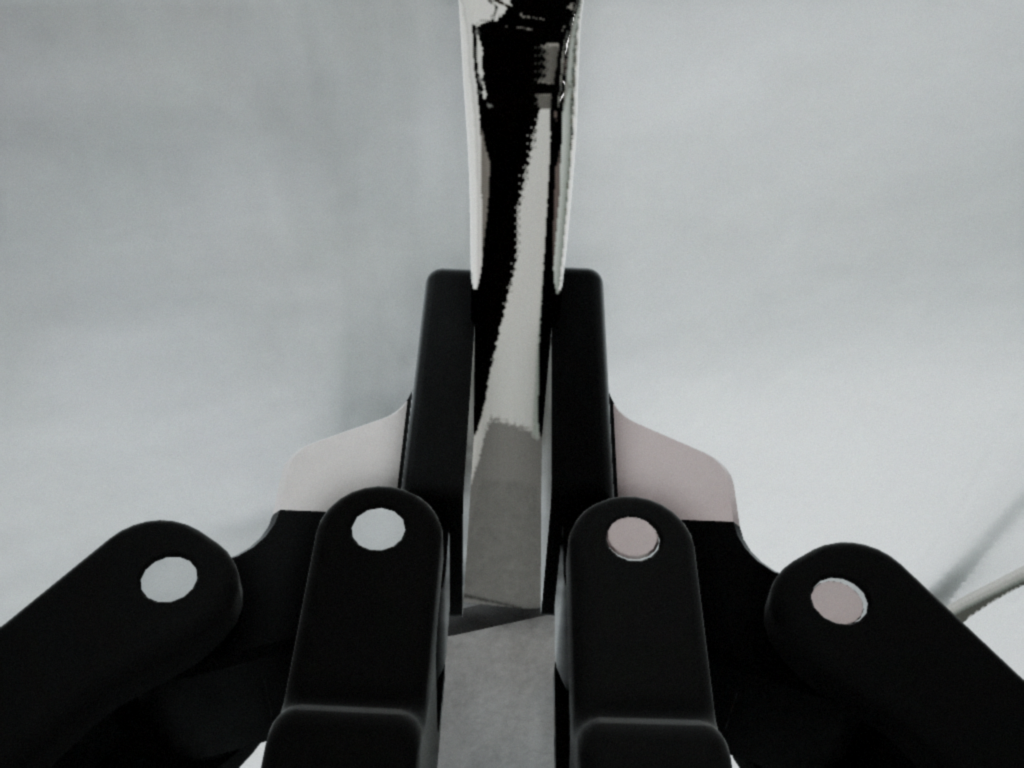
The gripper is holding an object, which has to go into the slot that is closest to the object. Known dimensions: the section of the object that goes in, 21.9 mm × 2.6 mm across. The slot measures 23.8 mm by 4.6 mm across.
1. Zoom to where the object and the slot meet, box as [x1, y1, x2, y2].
[240, 320, 630, 710]
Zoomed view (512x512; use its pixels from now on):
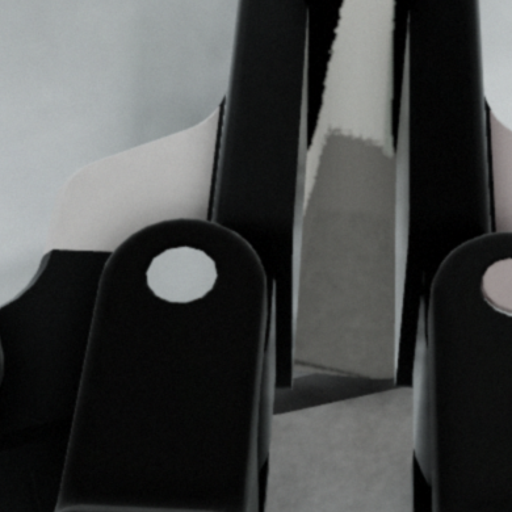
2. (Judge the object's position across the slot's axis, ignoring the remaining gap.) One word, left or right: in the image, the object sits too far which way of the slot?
left
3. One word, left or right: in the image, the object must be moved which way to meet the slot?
right
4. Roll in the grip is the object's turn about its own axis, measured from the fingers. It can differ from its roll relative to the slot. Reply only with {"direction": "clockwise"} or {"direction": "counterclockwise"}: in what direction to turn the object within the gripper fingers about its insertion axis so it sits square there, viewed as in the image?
{"direction": "counterclockwise"}
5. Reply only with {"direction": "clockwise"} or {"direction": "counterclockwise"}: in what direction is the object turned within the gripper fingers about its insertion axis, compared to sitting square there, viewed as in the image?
{"direction": "clockwise"}
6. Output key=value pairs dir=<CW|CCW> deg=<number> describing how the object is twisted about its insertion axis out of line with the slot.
dir=CW deg=17
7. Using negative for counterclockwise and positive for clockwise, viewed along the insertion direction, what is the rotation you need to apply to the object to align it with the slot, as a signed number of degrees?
-17°
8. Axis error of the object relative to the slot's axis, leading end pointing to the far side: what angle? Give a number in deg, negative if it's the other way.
5
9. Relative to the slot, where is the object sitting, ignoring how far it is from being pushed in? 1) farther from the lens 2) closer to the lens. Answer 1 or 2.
1
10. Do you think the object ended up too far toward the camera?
No
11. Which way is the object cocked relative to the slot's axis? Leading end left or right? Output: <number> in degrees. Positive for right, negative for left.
-7
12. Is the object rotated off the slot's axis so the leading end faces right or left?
Left
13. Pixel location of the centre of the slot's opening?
x=348, y=382
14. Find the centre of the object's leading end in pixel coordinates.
x=328, y=369
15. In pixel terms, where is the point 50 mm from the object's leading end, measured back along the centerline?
x=335, y=138
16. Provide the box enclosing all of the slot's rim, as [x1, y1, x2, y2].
[255, 350, 441, 415]
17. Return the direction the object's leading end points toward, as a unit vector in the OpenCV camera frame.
[-0.03, 0.60, 0.80]
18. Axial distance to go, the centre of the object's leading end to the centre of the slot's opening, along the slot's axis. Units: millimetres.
2.7 mm
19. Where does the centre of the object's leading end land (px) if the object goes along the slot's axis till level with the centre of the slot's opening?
x=331, y=379
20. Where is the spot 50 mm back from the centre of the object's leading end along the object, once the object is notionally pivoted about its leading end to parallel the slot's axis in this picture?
x=263, y=120
